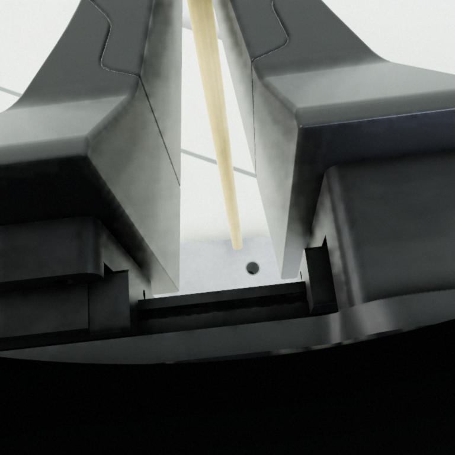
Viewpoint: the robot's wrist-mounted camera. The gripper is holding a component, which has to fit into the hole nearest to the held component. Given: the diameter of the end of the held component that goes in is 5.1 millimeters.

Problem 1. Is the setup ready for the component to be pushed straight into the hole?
No. Swing the component's rear end 8.4° to the right, pivoting on its bottom. Shift the component 11.0 mm to the right and 5.1 mm nearer to the camera. Then push it straight in.
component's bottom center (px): [237, 245]
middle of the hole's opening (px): [252, 268]
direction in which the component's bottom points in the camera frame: [0.07, 0.38, 0.92]
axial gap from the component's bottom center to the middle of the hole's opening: 10.4 mm
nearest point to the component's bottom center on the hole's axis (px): [255, 262]
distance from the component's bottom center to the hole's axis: 12.1 mm
